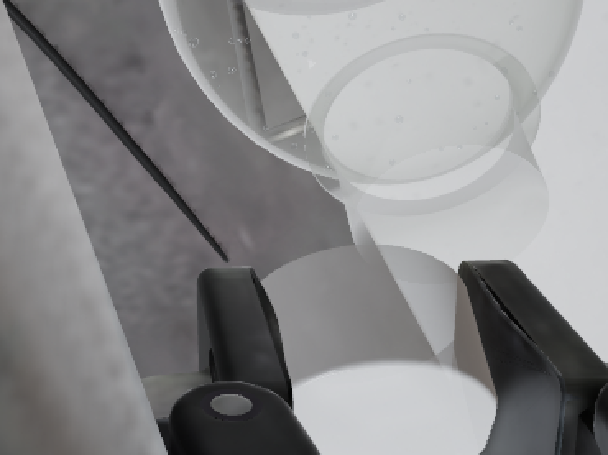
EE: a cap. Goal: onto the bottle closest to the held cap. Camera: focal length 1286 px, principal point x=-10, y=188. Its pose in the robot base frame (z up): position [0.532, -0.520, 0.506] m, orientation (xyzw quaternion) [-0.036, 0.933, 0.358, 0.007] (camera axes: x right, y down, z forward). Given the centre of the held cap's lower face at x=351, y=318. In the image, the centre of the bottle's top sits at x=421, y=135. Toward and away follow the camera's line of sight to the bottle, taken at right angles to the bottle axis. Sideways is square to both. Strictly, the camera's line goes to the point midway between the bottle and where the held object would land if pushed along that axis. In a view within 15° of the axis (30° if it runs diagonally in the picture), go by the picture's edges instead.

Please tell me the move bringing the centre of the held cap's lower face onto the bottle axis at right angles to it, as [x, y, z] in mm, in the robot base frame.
[-13.4, -7.7, 0.0]

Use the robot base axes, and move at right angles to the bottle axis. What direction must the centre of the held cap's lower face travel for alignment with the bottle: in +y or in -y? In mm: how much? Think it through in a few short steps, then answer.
Move right ≈ 15.4 mm, along [-0.90, -0.44, 0.00]
Move away from the camera ≈ -1.1 mm, along [-0.44, 0.90, 0.00]
y: 15.4 × -0.44 + -1.1 × 0.9 = -7.8 mm
Answer: -y, 7.8 mm

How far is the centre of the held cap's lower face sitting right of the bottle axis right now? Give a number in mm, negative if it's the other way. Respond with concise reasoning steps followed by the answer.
Leading end at x=351, y=318, bottle at x=421, y=135
Gap along the axis ≈ 30.1 mm
Pushed straight on, it lands at x=317, y=168
Its miss has a component of 109.4 px left
Scale that way ≈ 7.11 px/mm
Offset = 109.4 / 7.11 = 15.4 mm
Answer: -15.4

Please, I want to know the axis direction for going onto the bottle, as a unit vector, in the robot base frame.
[0.00, 0.00, -1.00]

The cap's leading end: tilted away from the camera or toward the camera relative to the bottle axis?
toward

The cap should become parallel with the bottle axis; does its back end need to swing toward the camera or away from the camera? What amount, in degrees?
toward, 4°

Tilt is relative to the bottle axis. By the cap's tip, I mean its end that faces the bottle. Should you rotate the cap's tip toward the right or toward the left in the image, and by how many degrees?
Toward the left, 2°

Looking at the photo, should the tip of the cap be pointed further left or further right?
It should be pointed further left.

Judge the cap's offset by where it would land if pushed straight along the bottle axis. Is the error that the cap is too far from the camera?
Yes

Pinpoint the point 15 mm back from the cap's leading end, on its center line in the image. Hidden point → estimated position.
x=371, y=415

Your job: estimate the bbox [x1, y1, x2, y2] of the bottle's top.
[305, 41, 541, 218]

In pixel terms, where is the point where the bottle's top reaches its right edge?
x=541, y=103

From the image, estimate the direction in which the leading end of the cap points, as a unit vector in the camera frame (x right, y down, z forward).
[0.03, -0.72, 0.69]
